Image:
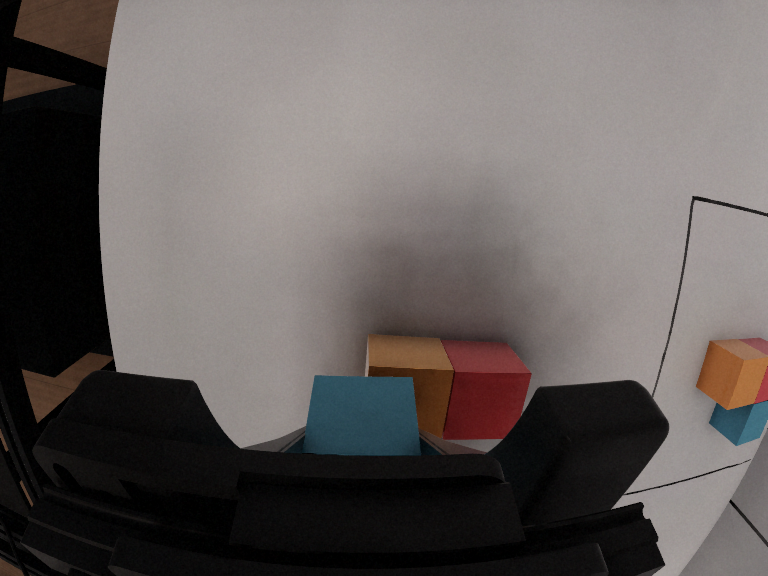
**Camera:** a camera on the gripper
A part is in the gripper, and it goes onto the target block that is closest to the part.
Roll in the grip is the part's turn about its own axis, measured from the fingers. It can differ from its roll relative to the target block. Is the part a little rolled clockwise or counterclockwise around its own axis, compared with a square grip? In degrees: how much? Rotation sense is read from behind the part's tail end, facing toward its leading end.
Counterclockwise, 1 degree
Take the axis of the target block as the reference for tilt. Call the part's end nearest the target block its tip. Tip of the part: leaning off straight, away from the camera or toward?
Toward
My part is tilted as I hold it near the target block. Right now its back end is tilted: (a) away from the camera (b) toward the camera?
a
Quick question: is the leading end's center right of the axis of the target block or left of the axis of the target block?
Left
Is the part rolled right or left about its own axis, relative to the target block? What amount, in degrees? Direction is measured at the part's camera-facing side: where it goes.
Left, 4 degrees
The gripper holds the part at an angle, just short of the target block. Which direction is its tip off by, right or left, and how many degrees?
Right, 2 degrees
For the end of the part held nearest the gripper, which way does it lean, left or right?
left
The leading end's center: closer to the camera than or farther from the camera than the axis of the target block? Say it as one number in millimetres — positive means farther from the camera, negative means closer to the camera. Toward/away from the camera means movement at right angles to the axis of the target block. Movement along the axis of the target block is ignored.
-9
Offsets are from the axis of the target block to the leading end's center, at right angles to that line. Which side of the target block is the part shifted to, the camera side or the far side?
The camera side, 9 mm.
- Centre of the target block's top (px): [407, 404]
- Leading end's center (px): [363, 409]
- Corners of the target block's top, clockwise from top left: [368, 365], [454, 369], [441, 439], [362, 436]
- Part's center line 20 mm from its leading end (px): [362, 445]
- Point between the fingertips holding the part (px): [359, 434]
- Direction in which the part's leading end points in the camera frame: [-0.02, -0.49, 0.87]
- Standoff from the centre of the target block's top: 15 mm
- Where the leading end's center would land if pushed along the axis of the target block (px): [363, 392]
